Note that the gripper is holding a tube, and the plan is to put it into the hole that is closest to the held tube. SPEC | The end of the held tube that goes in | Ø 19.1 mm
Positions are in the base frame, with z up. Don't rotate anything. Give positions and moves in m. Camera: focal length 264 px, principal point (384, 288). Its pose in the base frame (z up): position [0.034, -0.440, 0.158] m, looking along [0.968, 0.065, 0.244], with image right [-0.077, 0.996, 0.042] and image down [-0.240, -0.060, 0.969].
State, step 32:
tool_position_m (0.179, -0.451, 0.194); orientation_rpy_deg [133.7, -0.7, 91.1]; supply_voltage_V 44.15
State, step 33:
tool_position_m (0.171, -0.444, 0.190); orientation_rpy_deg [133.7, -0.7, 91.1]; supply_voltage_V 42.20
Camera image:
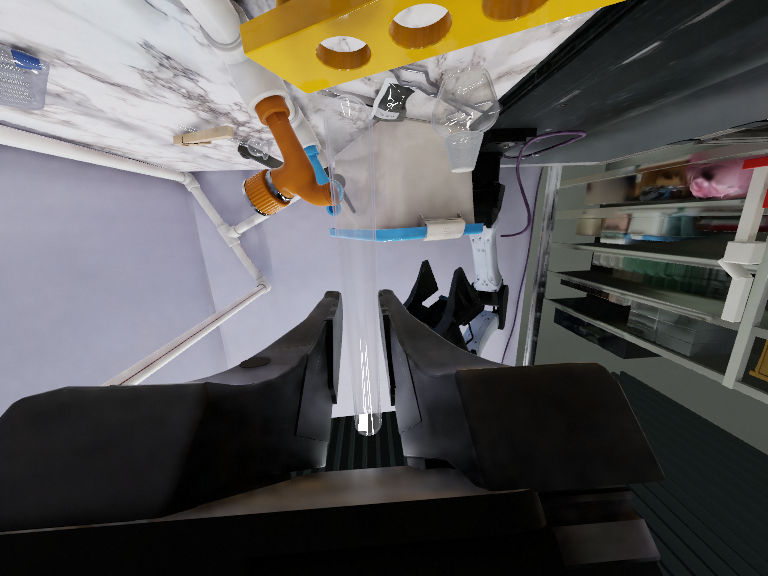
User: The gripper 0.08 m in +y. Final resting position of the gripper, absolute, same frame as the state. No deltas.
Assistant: (0.171, -0.364, 0.190)
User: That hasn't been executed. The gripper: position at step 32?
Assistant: (0.179, -0.451, 0.194)
